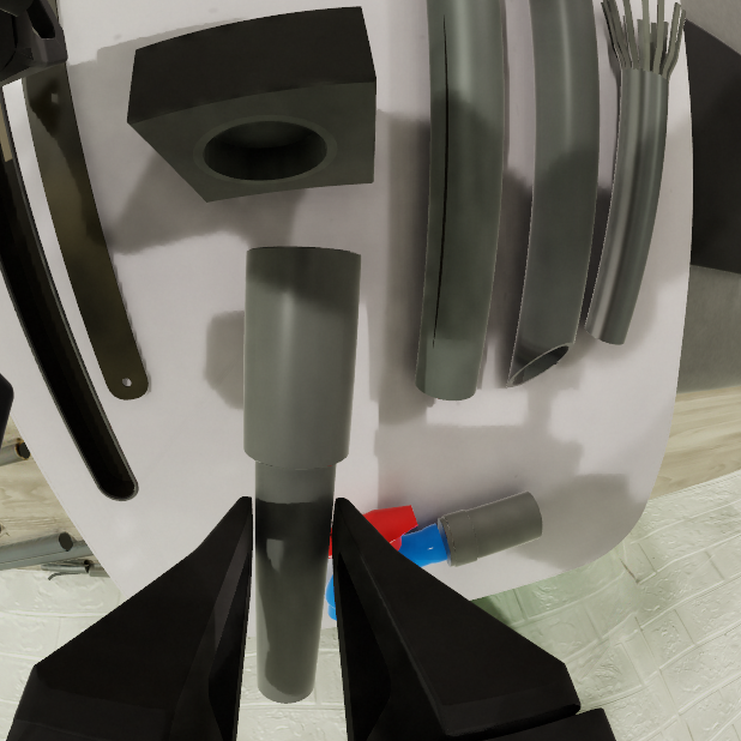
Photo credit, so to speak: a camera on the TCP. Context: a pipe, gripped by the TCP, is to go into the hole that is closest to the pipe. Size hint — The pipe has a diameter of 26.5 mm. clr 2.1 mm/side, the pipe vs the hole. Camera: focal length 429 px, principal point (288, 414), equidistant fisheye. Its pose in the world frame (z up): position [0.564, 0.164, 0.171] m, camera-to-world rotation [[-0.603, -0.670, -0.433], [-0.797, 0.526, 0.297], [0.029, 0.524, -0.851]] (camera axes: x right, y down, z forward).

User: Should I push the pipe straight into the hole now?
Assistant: Not yet. Tilt the pipe's rear end 5 degrees to the right and 12 degrees nearer to the camera, pivoting on its leading end. Shift the pipe 7.8 mm to the left. Then push it straight in.
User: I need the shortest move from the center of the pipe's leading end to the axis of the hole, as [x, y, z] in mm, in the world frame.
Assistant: [4.2, 6.6, -0.5]
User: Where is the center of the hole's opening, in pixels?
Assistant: (265, 154)
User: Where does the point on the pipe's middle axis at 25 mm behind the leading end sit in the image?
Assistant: (299, 357)
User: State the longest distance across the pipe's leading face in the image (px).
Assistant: 115
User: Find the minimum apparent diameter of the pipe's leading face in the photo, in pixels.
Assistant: 11
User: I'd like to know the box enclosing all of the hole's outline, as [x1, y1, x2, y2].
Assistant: [203, 121, 327, 180]
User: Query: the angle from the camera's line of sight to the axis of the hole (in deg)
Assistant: 60
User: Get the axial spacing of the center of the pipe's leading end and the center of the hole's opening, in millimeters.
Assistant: 27.3
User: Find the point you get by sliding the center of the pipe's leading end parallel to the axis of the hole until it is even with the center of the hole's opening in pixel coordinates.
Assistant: (296, 151)
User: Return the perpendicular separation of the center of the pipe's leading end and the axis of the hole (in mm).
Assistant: 7.8
